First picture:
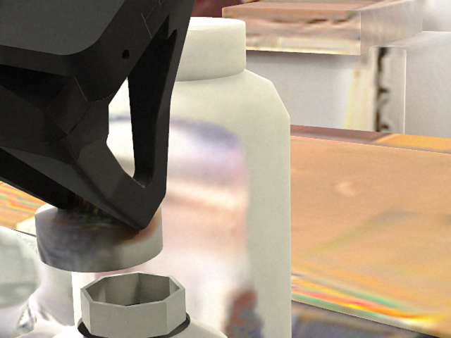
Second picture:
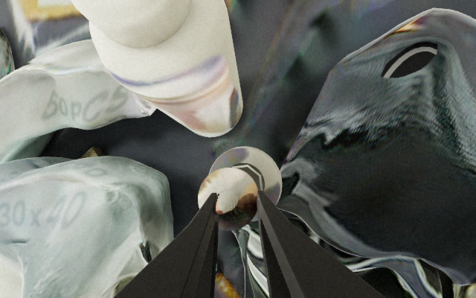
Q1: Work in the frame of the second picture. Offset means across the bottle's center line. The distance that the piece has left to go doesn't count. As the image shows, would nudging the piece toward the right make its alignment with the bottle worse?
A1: No
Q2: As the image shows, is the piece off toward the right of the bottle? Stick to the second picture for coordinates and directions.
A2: No
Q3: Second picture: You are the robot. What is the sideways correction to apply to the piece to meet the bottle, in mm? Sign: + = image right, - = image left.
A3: +7 mm
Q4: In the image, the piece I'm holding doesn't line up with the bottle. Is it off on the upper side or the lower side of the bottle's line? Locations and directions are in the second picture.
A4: lower
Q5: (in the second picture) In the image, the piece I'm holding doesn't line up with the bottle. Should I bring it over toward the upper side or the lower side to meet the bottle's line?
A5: upper
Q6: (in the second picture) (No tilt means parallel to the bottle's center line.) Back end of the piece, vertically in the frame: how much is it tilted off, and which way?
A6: 2°, down
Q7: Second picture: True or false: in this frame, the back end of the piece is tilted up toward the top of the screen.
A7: False
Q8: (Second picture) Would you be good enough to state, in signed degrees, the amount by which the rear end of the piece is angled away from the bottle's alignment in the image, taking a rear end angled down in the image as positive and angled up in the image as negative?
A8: +2°
